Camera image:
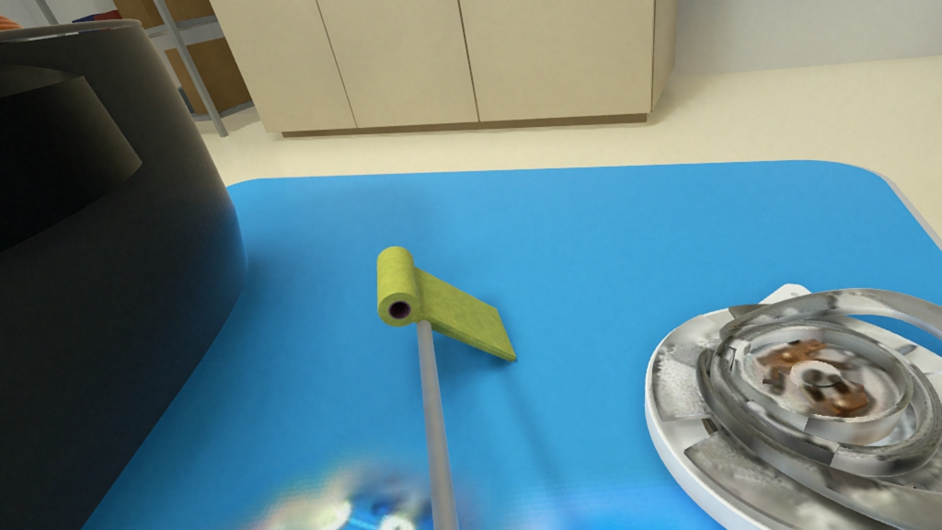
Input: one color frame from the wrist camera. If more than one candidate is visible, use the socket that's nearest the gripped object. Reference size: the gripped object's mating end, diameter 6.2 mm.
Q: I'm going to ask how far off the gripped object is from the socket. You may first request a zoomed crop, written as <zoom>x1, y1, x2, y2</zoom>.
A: <zoom>350, 270, 480, 400</zoom>
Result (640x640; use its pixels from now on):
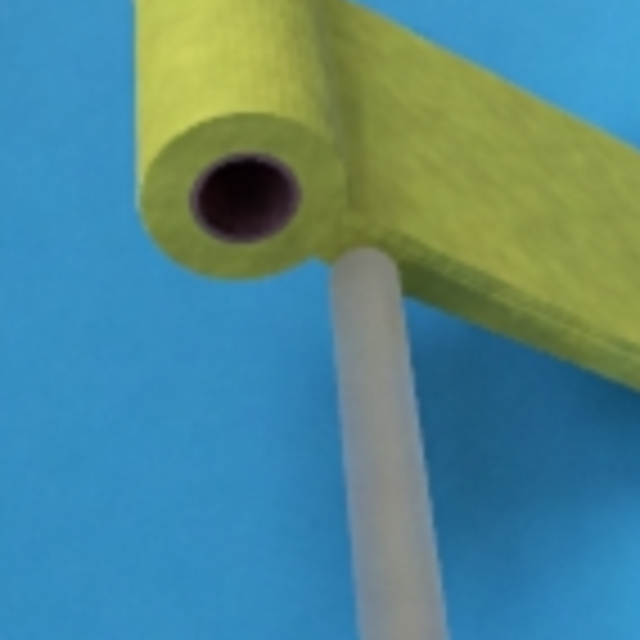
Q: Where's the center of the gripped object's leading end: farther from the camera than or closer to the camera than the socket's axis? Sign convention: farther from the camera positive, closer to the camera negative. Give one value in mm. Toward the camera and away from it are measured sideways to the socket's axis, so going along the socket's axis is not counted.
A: 8.8
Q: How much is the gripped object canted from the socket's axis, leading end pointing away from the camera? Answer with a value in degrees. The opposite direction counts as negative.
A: 6
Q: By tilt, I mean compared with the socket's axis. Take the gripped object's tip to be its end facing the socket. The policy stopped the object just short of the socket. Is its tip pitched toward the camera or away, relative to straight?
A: Its tip is pitched away from the camera.
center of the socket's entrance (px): (245, 198)
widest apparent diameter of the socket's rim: 95 px
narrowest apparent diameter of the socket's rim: 77 px
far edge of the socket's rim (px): (250, 236)
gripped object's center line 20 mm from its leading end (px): (379, 412)
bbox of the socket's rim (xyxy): [197, 159, 292, 236]
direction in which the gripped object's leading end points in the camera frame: [-0.16, -0.42, 0.89]
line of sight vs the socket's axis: 36°
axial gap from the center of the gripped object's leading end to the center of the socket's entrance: 1.4 mm
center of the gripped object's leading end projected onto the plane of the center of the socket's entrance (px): (361, 265)
